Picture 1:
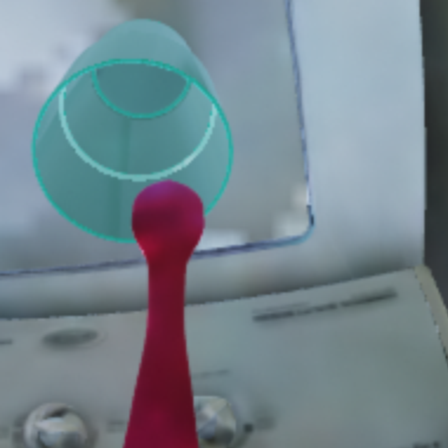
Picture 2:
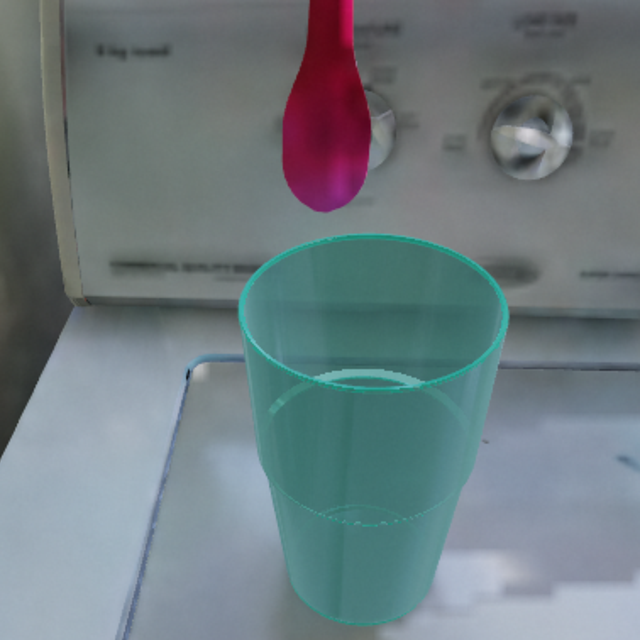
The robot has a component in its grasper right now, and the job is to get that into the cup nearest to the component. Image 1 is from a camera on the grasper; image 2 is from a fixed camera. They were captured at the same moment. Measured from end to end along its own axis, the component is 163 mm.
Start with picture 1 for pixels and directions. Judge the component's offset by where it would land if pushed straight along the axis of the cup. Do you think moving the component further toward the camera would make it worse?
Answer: Yes
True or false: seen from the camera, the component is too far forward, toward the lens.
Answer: True
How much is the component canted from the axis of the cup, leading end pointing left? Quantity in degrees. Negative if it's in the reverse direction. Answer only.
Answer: -0.6
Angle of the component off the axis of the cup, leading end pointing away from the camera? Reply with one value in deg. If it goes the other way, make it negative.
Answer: -7.2
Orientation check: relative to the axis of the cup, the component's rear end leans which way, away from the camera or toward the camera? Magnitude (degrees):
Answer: Away, 7.2 degrees
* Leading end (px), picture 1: [169, 182]
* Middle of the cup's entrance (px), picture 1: [131, 156]
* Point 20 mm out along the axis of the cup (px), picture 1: [129, 176]
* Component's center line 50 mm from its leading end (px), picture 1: [166, 268]
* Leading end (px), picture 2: [321, 211]
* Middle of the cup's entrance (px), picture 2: [371, 302]
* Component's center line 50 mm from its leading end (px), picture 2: [329, 25]
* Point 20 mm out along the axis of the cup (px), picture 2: [374, 248]
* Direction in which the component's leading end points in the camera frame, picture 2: [-0.02, 0.81, 0.59]
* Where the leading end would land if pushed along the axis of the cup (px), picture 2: [321, 303]
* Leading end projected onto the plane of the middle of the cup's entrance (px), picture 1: [169, 148]
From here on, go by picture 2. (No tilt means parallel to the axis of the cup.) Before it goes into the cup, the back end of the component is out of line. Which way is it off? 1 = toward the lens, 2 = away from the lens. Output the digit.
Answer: 2
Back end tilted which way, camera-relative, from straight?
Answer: Away from the camera.
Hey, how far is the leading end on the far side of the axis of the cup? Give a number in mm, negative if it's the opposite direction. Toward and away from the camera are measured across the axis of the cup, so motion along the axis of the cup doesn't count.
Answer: -1
